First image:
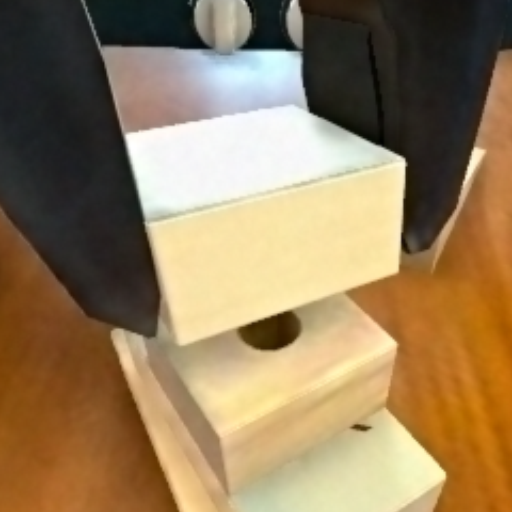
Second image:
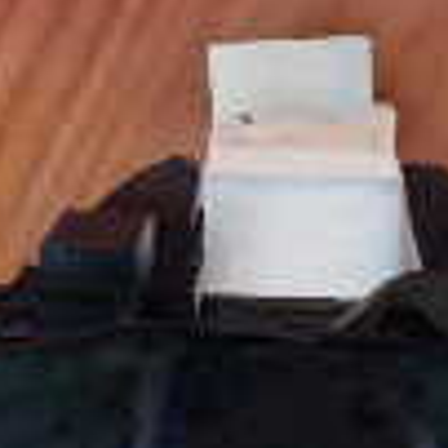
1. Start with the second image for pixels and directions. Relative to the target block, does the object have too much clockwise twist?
Yes.
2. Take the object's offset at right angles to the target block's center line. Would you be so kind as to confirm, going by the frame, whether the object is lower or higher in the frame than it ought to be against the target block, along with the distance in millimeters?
Lower, 2.7 mm
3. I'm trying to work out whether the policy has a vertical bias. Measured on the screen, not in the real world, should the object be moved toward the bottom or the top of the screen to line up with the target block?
Top
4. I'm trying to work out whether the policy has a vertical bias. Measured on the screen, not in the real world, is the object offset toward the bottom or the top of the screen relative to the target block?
Bottom
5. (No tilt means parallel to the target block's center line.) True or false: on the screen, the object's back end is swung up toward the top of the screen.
False
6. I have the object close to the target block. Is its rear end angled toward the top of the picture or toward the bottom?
Bottom
